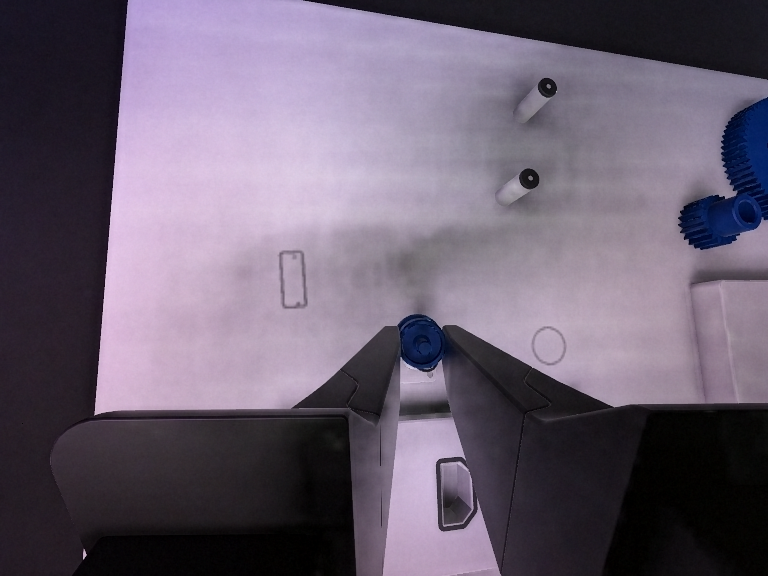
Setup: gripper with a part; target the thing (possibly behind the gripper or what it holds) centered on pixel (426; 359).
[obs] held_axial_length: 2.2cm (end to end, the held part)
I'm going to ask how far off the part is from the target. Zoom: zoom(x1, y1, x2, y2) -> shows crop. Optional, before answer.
zoom(380, 290, 480, 390)
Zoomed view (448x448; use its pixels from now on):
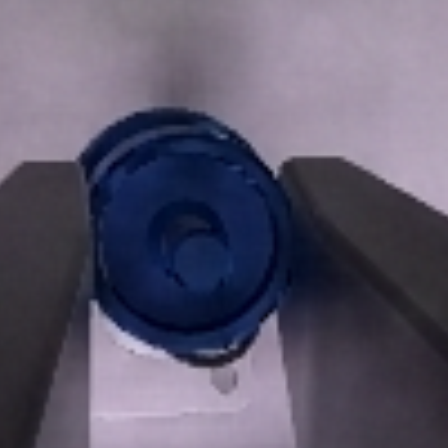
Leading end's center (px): (167, 212)
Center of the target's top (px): (209, 310)
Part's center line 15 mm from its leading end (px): (189, 243)
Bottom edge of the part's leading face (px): (161, 317)
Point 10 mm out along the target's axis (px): (259, 316)
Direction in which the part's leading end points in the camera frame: [0.00, 0.00, 1.00]
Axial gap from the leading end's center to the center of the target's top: 0.0037 m
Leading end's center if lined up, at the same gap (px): (226, 312)
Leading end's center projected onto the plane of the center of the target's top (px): (151, 212)

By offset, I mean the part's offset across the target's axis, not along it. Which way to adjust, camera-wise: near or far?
Far.

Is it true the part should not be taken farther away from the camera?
No

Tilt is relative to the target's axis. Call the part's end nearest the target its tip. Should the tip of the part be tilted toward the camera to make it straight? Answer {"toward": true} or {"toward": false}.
{"toward": true}

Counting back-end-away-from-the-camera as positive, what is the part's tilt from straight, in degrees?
-12 degrees
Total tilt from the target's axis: 15°
